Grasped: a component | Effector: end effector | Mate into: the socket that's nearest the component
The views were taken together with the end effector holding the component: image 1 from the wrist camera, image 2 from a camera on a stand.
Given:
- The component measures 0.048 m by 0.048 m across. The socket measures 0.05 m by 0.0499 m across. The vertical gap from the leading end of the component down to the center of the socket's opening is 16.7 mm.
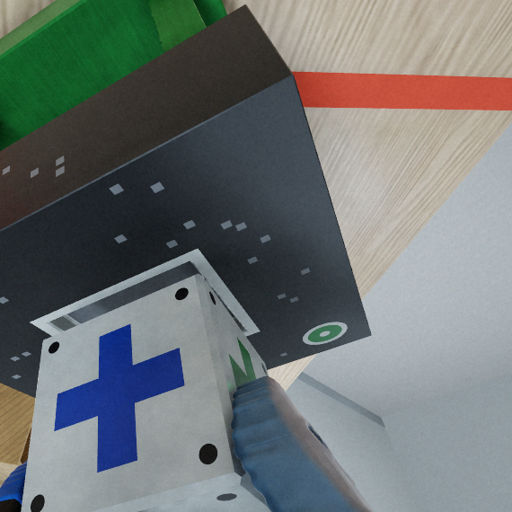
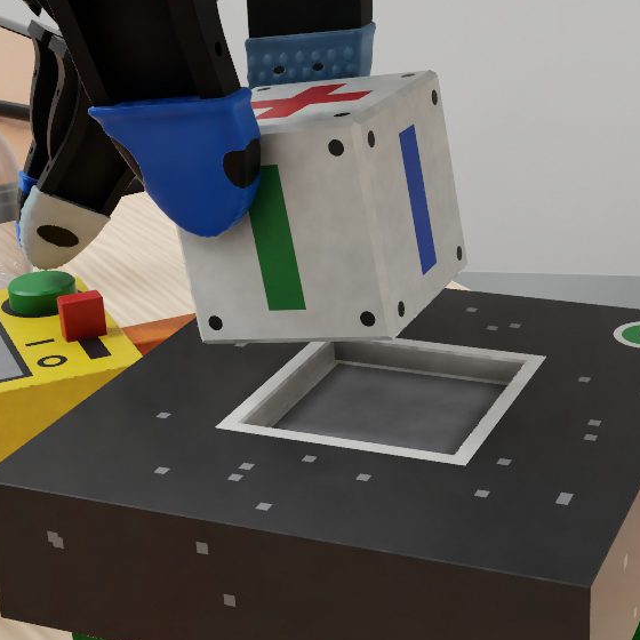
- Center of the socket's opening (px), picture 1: [154, 327]
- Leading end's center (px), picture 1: [159, 350]
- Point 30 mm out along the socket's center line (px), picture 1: [168, 415]
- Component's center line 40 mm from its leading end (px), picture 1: [174, 501]
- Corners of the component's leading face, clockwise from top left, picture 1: [39, 337], [199, 268], [265, 361], [130, 408]
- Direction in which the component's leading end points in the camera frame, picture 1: [-0.06, -0.68, 0.73]
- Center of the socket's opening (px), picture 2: [388, 390]
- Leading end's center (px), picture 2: [339, 305]
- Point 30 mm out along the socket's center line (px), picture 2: [382, 267]
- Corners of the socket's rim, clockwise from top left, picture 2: [239, 422], [333, 337], [525, 361], [453, 454]
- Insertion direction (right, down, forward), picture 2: [0.03, 0.92, 0.40]
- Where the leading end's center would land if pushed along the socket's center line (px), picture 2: [343, 371]
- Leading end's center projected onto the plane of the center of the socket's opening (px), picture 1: [151, 302]
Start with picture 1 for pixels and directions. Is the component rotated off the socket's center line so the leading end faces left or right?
Right
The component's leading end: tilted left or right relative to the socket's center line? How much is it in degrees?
Right, 3°
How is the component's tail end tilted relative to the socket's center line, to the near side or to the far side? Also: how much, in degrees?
Near side, 8°
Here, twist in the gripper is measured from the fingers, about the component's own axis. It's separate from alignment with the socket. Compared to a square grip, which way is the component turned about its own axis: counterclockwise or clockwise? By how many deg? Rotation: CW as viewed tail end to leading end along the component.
Clockwise, 1°
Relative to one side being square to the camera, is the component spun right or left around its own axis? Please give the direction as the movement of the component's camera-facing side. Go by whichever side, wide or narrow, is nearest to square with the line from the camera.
Left
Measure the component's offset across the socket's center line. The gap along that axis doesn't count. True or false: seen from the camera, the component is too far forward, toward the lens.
True
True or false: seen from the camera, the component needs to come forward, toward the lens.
False
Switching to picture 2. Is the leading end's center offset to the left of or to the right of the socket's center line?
Left
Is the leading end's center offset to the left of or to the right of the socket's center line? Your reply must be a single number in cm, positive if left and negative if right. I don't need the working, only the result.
1.02
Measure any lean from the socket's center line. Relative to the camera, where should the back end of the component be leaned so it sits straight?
Toward the camera
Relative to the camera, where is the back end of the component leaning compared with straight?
Away from the camera
